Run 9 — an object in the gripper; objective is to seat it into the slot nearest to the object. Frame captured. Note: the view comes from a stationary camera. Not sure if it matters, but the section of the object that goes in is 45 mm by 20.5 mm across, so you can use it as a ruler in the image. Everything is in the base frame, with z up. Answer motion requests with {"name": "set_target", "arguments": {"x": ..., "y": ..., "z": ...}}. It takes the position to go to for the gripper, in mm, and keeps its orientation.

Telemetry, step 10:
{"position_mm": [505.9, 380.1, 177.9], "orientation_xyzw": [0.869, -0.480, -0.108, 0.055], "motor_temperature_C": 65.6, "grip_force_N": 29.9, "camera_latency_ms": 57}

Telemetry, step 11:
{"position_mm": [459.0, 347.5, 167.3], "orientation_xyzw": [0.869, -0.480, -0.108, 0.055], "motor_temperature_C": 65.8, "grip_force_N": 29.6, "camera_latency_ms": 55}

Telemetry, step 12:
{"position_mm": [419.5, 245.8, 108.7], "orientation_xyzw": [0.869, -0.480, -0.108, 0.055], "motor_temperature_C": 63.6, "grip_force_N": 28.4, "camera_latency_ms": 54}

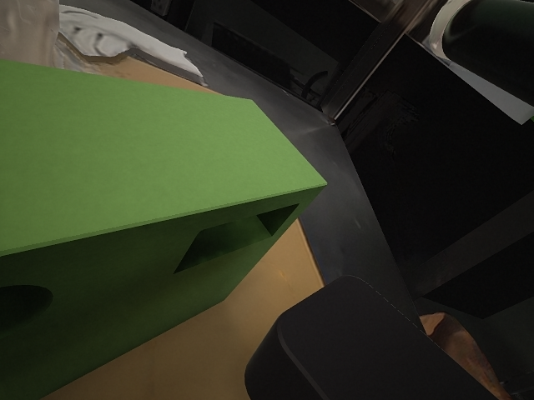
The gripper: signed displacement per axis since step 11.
[-39.5, -101.7, -58.6]
